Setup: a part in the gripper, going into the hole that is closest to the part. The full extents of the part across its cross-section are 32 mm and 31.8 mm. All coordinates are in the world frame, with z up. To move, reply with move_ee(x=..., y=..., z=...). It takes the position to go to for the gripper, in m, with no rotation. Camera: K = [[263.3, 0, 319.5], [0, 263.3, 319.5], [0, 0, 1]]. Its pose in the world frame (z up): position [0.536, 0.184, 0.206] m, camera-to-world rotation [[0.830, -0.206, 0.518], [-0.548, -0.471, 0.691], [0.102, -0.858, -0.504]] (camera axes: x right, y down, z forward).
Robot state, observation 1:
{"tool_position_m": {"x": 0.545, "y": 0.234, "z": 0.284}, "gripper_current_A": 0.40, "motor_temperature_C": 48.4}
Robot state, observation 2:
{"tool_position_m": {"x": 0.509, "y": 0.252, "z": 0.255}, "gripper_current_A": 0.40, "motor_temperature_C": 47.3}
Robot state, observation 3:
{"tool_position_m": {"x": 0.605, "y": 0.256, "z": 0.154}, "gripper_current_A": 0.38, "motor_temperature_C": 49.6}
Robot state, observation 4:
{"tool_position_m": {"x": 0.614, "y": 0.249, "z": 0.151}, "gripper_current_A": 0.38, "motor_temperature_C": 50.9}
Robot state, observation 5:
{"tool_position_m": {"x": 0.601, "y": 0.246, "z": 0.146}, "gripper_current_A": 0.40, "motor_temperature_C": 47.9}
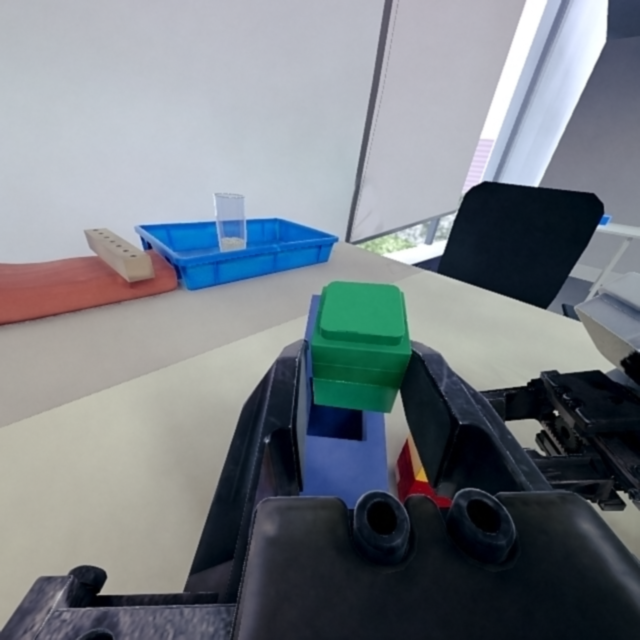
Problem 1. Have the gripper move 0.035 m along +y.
move_ee(x=0.601, y=0.281, z=0.146)

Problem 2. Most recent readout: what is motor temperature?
47.9 C
